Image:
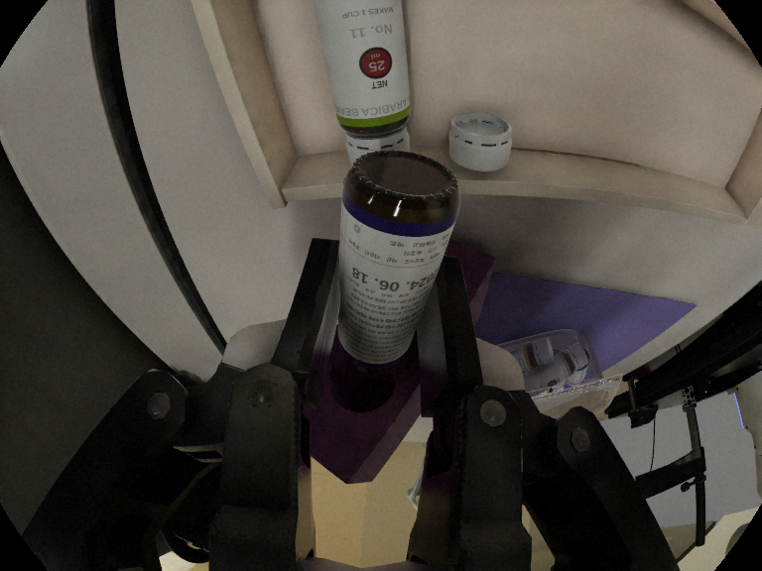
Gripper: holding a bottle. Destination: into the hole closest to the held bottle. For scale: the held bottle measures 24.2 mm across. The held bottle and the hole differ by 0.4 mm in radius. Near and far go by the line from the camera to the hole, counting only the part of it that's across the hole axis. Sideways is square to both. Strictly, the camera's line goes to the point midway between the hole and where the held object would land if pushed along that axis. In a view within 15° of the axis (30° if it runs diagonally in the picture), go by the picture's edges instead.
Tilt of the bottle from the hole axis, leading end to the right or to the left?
left

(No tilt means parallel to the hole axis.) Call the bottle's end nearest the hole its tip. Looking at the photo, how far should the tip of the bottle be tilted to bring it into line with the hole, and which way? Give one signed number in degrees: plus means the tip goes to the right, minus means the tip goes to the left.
15°

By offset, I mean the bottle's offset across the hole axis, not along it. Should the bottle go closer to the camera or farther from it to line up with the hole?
Closer

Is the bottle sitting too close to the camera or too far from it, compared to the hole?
Too far
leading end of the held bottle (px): (371, 350)
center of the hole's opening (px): (361, 379)
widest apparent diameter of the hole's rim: 68 px
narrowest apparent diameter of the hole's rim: 63 px
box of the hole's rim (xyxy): [328, 348, 395, 412]
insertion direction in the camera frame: [0.12, 0.58, 0.80]
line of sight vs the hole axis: 21°
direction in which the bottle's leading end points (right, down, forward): [-0.12, 0.66, 0.75]
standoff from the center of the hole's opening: 0.0045 m
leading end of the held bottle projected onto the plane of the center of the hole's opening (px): (373, 355)
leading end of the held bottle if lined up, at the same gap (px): (359, 375)
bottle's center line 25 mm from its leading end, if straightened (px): (358, 316)
